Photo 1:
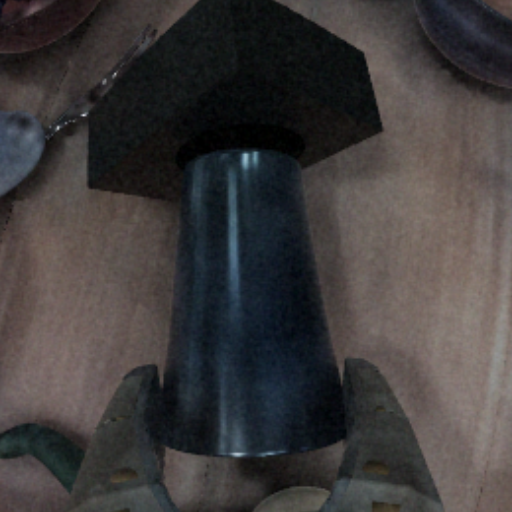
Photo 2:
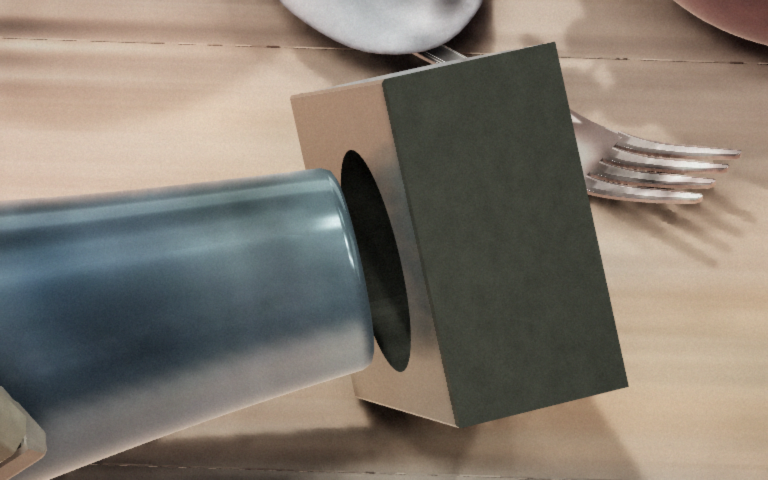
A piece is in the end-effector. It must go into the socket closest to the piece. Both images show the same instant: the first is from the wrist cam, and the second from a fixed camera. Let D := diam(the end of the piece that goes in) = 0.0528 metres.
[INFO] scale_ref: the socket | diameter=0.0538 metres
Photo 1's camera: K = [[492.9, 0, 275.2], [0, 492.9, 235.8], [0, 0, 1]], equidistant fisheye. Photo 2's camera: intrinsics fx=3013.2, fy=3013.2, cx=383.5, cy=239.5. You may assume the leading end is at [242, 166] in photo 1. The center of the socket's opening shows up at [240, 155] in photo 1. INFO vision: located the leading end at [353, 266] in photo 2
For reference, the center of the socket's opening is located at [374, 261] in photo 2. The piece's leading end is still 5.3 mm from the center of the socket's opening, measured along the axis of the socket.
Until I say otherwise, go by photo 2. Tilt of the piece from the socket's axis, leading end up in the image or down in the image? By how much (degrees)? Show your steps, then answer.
Leading end at [353, 266]
50 mm back along its center line: [144, 311]
If it were straight, that would be at [146, 314]
The difference has a component of 4.1 px up in the image
At about 4.32 px/mm, that's 4.1 / 4.32 = 0.9 mm
Its rear end leans asin(0.9 / 50) = 1° that way, so its leading end points down in the image
Answer: Down, 1 deg

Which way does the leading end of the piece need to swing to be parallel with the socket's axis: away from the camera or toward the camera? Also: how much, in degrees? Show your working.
If it were straight, the piece would be seen about 78° from end-on
It's seen about 85° from end-on
Its rear end leans 85 - 78 = 7° away from the camera, so its leading end points toward the camera
Answer: Away, 7 deg

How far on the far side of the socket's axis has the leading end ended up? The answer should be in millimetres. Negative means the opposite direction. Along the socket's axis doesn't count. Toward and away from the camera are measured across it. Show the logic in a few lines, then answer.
Photo 2: leading end at [353, 266], socket at [374, 261]
Photo 1: leading end at [242, 166], socket at [240, 155]
Let g be the gap along the axis, d the offset away from photo 2's camera, and s the offset downward in photo 2
s ≈ 0.1 mm
In photo 2 it looks 5.2 mm out along the axis: 0.98 g + 0.21 d = 5.2
In photo 1 it looks 0.1 mm across the axis (right is positive): -0.64 d + 0.77 s = 0.1
Solving: g = 5.3 mm, d = 0.0 mm
Answer: 0.0
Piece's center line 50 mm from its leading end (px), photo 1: [245, 289]
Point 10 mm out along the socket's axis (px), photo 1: [243, 177]
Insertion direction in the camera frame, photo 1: [-0.13, -0.96, 0.25]
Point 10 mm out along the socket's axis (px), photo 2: [334, 270]
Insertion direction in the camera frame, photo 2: [0.95, -0.22, 0.22]
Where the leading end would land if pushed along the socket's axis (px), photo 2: [375, 261]
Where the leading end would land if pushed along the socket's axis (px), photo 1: [240, 155]
